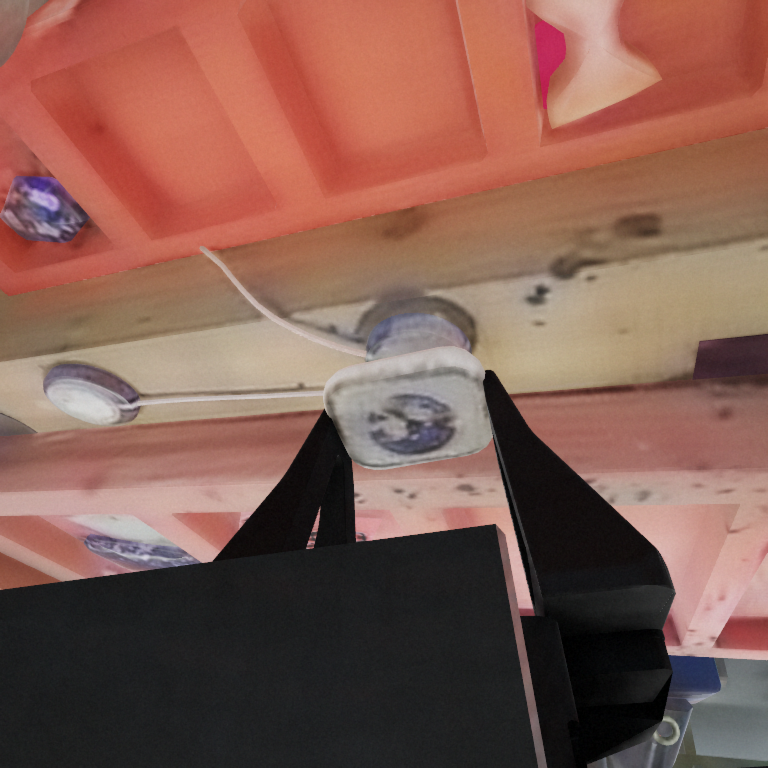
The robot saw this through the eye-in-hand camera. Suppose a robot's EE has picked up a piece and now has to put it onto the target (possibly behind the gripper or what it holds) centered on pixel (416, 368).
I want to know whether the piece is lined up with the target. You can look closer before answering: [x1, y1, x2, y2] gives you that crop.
[300, 220, 590, 510]
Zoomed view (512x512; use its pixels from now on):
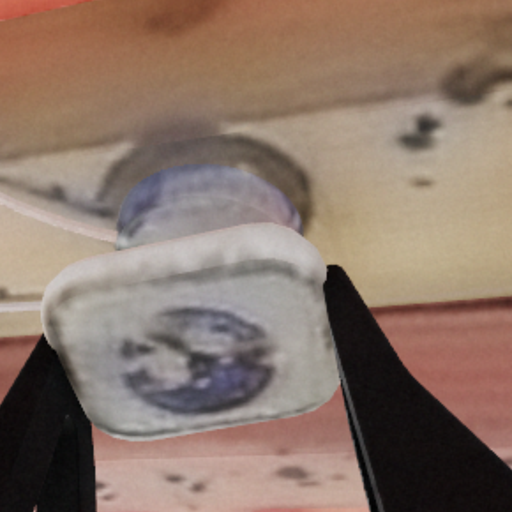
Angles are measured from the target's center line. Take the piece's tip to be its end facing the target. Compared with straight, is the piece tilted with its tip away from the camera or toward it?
It's tilted with its tip away from the camera.
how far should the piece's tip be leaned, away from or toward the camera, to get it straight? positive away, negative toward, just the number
-10.4°
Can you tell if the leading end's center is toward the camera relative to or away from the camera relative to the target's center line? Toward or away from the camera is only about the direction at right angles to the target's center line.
Toward
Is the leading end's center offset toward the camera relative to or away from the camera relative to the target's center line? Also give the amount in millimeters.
9.0 mm toward
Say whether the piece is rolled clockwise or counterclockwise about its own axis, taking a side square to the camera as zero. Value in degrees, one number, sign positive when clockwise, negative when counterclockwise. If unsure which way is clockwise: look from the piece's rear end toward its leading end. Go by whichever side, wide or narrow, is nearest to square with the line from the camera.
-13.2
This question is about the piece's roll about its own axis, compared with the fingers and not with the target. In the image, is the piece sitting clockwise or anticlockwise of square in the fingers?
anticlockwise
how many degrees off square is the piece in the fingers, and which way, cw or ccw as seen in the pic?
1.6° ccw
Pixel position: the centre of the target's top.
(205, 262)
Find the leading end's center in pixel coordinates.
(195, 315)
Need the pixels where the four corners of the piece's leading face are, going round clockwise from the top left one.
(37, 262), (303, 206), (339, 364), (106, 405)
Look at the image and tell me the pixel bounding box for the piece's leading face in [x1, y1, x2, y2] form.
[37, 206, 339, 405]
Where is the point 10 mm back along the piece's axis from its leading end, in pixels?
(196, 359)
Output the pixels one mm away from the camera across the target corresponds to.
3.4
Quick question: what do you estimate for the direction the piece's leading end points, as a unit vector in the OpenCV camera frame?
[0.02, -0.68, 0.74]
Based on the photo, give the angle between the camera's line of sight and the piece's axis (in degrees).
44.1
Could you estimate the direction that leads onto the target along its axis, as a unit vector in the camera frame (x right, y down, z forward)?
[0.11, -0.79, 0.60]
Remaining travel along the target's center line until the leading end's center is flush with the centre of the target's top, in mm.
18.9 mm
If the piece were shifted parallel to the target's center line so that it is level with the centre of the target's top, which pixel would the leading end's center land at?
(203, 230)
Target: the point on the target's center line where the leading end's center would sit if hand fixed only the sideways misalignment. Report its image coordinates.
(197, 346)
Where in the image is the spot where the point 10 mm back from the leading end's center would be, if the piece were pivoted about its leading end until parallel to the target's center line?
(190, 365)
